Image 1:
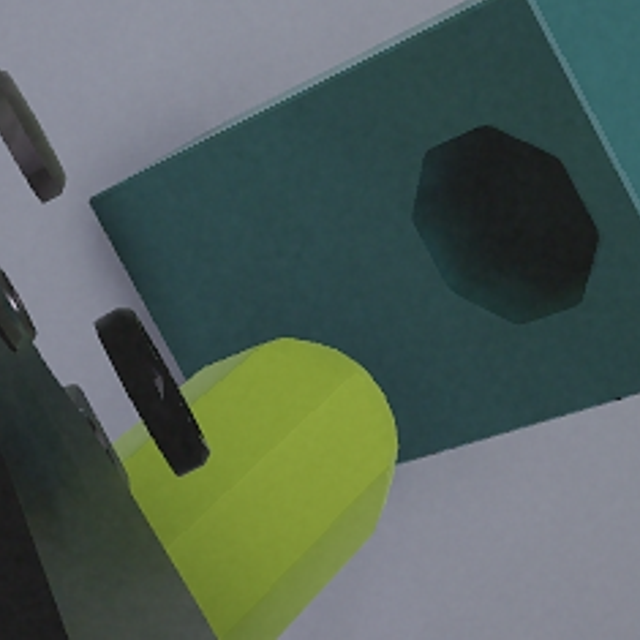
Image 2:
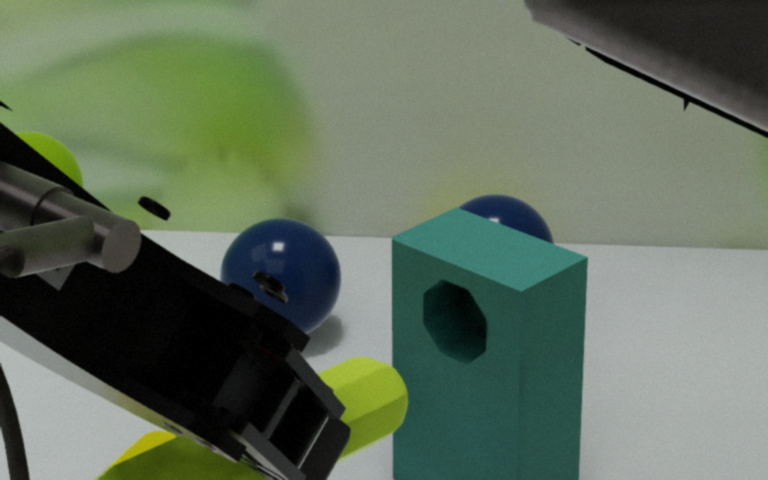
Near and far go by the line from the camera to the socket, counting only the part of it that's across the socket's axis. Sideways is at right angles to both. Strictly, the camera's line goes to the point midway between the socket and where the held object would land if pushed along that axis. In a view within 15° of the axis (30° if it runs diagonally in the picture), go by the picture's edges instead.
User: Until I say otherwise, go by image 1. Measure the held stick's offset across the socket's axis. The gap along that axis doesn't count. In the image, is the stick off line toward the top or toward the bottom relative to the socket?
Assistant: Toward the bottom

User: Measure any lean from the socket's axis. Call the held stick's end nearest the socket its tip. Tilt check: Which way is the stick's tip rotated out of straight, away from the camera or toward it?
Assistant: The tip is rotated 3.5° away from the camera.

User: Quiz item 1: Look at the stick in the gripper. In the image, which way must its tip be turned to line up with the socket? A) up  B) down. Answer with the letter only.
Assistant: B

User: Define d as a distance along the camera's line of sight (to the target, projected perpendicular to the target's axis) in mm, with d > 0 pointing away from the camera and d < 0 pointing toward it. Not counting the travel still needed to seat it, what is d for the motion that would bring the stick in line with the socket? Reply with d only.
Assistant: -5.7

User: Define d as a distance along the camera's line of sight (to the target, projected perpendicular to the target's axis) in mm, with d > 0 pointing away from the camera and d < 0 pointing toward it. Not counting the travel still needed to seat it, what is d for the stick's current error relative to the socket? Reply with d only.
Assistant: 5.7

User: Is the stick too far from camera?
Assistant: Yes
